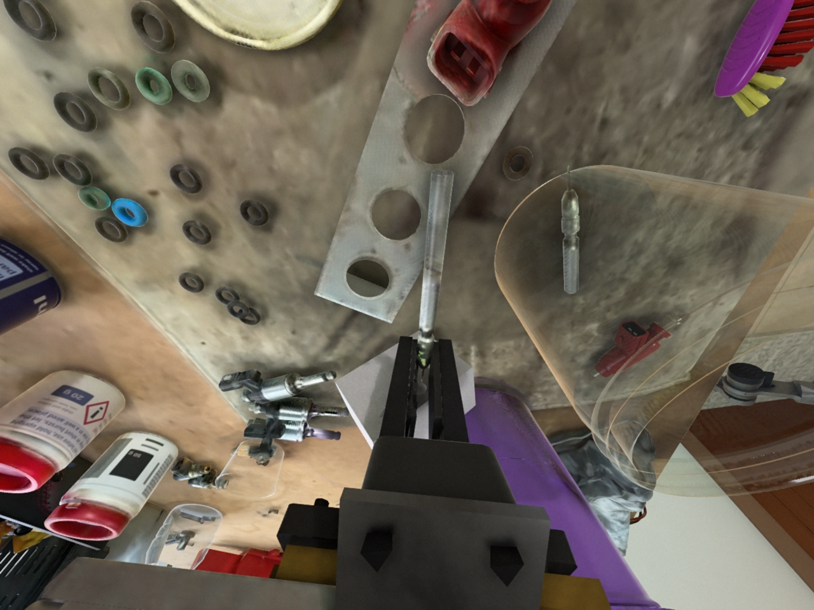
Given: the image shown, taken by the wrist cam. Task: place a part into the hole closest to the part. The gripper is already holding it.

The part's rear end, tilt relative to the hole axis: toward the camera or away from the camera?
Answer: toward
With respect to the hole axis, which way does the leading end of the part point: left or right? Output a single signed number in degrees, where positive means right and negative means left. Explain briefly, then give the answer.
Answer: Leading end at (421,381)
50 mm back along its center line: (429,307)
If it were straight, that would be at (405,308)
The difference has a component of 23.7 px right
At about 2.22 px/mm, that's 23.7 / 2.22 = 10.7 mm
Its rear end leans asin(10.7 / 50) = 12° that way, so its leading end points left
Final answer: -12
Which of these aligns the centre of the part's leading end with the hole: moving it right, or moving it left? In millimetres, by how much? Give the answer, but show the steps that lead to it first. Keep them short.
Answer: Leading end at (421,381), hole at (419,388)
Gap along the axis ≈ 3.0 mm
Pushed straight in, it lands at (422,385)
Its miss has a component of 3.8 px right
Scale that way ≈ 1.79 px/mm
Offset = 3.8 / 1.79 = 2.1 mm
Final answer: left, 2.1 mm
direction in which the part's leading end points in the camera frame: [-0.04, 0.83, 0.56]
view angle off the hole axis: 39 degrees
